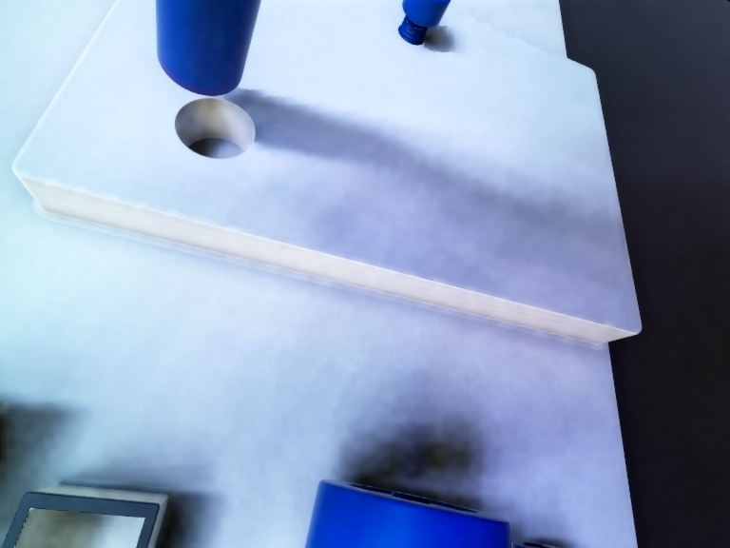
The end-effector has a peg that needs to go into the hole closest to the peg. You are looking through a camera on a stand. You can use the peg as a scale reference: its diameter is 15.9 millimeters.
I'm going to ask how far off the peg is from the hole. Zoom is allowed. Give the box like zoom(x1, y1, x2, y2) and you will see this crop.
zoom(110, 0, 350, 240)
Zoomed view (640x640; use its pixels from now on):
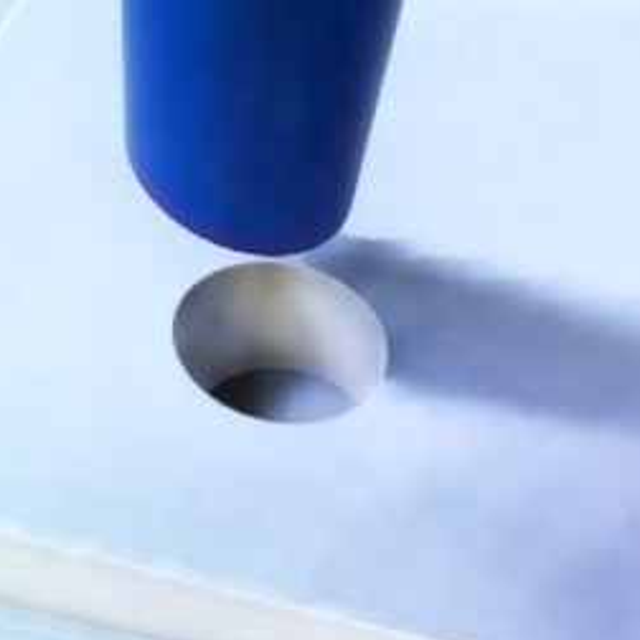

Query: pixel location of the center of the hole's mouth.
(283, 339)

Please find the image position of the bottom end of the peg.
(243, 165)

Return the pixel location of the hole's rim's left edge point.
(172, 330)

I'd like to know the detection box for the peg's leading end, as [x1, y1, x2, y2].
[124, 71, 352, 260]

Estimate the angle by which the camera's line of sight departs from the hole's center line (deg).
41

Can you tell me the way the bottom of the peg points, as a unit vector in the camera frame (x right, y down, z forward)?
[-0.44, 0.23, 0.87]

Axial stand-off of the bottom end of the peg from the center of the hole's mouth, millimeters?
13 mm

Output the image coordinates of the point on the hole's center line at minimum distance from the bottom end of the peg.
(279, 221)

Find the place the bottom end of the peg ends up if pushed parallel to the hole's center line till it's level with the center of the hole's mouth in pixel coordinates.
(252, 289)

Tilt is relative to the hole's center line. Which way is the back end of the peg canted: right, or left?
It's canted right.

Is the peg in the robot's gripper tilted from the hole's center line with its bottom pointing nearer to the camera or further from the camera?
Further

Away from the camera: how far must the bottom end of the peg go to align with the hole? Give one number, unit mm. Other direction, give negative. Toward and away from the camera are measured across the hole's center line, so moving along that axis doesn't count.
-5

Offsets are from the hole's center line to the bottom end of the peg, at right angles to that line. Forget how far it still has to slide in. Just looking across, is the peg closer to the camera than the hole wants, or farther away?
farther away

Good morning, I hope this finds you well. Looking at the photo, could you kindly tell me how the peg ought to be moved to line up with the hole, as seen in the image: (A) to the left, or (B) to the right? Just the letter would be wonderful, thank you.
B
